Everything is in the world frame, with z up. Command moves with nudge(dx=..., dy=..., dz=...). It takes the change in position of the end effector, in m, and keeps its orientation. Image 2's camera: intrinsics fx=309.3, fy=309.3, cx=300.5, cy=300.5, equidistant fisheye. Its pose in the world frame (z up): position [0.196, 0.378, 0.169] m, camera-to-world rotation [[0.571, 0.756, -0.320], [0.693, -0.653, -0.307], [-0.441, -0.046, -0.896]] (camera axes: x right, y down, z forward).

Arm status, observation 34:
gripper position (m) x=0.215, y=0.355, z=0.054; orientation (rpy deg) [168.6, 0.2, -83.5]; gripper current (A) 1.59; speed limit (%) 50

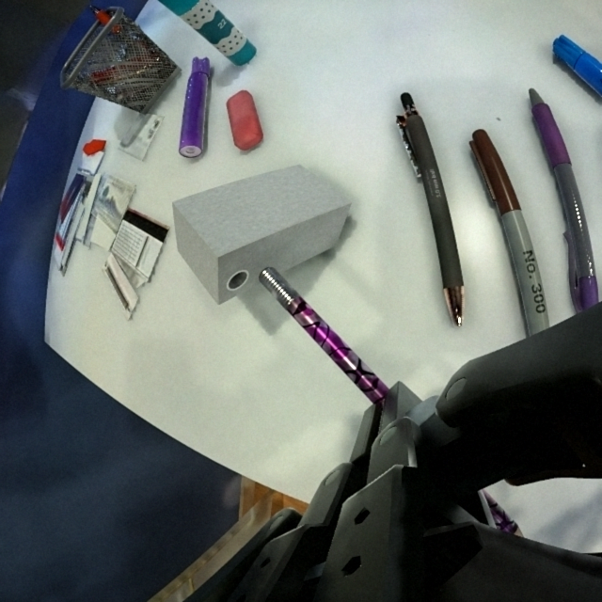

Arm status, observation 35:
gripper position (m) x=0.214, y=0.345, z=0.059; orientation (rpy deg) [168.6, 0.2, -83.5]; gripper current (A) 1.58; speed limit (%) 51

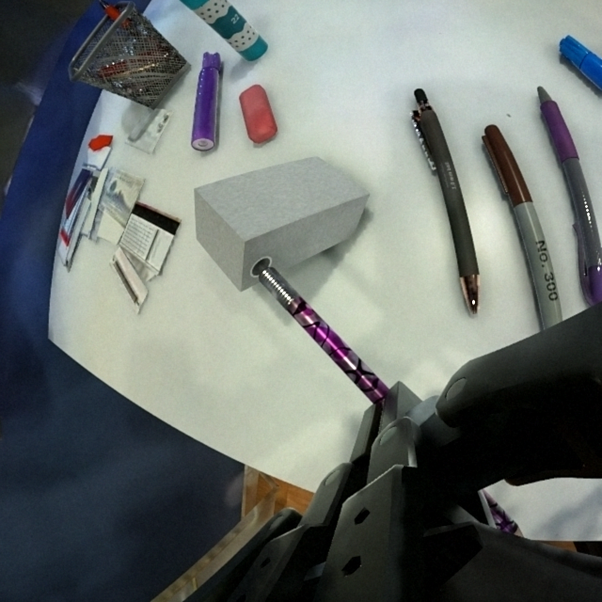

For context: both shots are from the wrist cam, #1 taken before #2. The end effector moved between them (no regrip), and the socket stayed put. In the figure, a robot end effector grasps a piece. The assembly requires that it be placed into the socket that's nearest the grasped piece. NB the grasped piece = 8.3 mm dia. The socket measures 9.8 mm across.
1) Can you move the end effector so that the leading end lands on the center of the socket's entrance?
nudge(dx=-0.006, dy=-0.001, dz=-0.004)
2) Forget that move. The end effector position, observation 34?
x=0.215, y=0.355, z=0.054
